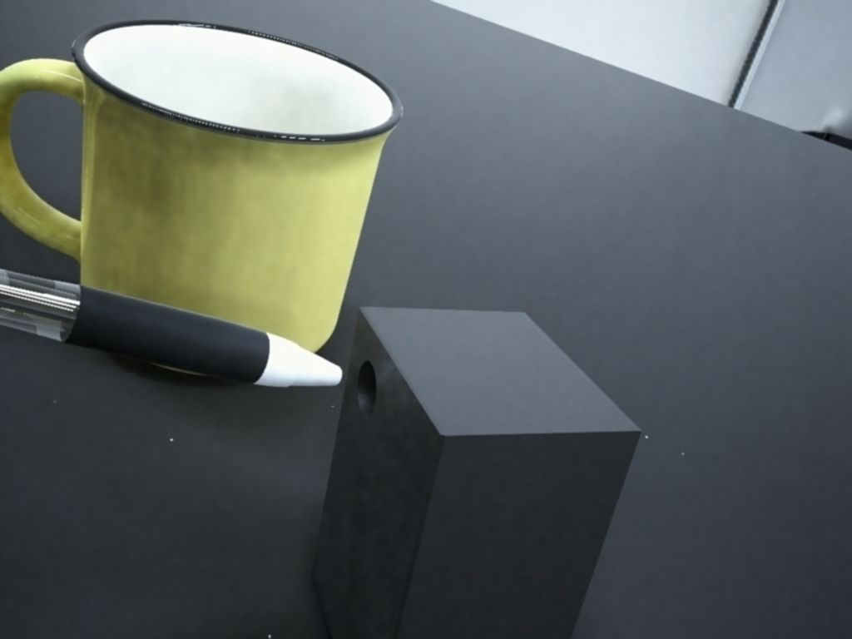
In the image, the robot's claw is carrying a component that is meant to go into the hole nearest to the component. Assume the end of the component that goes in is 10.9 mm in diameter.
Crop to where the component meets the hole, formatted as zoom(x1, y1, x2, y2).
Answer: zoom(140, 240, 450, 550)
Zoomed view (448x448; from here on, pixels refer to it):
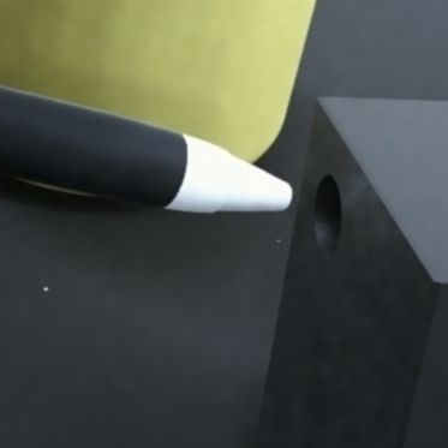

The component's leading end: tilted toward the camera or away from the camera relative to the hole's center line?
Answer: away

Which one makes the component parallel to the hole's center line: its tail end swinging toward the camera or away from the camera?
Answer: away

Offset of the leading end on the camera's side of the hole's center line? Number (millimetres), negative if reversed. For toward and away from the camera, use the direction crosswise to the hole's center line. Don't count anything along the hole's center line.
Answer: 0.6

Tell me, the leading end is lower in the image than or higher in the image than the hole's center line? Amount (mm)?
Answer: higher, 2.6 mm

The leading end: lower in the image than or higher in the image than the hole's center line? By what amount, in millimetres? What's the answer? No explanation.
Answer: higher, 2.6 mm

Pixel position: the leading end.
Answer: x=285, y=197

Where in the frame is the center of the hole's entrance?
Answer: x=327, y=215

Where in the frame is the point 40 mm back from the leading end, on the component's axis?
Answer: x=13, y=133

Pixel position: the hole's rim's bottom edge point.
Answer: x=327, y=257

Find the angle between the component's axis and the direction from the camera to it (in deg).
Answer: 61°

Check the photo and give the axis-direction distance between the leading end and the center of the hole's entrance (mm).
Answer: 6.5 mm

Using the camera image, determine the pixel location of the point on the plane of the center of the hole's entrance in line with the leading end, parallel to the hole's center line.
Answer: x=329, y=197
